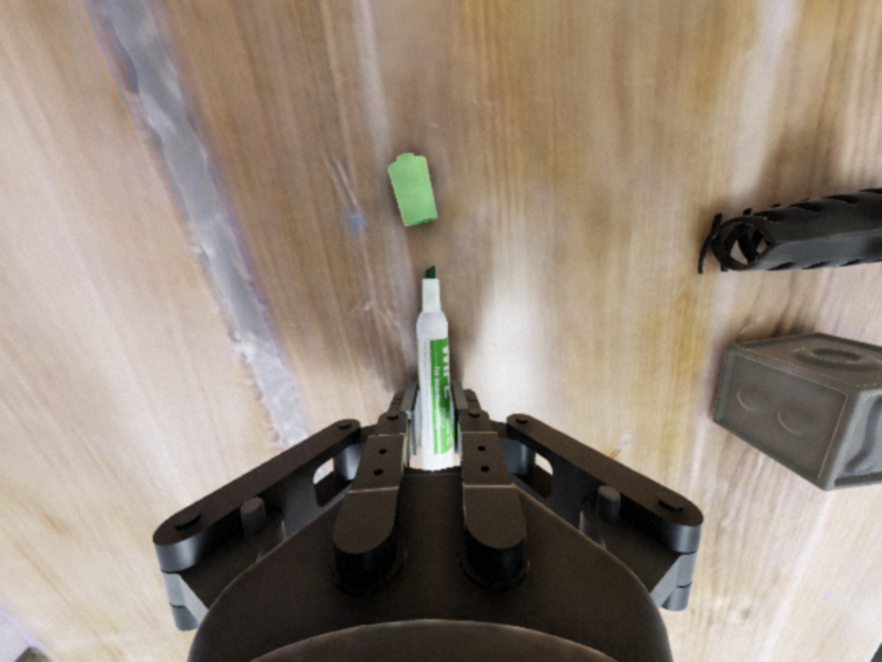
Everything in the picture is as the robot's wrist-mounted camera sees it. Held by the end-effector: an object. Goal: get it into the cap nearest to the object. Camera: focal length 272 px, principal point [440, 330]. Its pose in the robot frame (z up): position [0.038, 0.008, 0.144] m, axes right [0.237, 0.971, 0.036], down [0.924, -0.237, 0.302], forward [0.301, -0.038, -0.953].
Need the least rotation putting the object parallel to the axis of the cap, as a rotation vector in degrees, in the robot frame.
[0, 6, 12]
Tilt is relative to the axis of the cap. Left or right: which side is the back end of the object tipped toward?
Left
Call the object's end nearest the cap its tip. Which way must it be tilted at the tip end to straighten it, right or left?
left
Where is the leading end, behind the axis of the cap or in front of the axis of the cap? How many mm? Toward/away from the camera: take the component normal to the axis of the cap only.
Hard to tell from this view: probably between 6 mm in front and 23 mm behind. A closer look or another angle would help.
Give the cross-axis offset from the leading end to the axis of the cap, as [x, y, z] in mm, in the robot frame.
[0.0, 0.2, 5.3]
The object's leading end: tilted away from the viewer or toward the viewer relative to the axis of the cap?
Away
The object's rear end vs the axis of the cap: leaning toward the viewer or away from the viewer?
Toward
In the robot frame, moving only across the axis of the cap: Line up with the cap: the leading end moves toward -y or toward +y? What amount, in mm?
0 mm
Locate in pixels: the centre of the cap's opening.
[421, 221]
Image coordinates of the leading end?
[431, 265]
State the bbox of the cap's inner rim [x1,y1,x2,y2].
[406, 217, 435, 225]
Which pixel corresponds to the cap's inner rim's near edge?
[420, 220]
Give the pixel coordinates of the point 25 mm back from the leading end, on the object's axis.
[433, 315]
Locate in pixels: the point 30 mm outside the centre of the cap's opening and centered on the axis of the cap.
[436, 285]
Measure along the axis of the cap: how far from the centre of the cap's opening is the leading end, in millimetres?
21 mm
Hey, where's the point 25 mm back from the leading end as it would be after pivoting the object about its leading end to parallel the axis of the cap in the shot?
[443, 312]
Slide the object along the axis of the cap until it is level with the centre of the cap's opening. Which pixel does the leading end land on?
[421, 222]
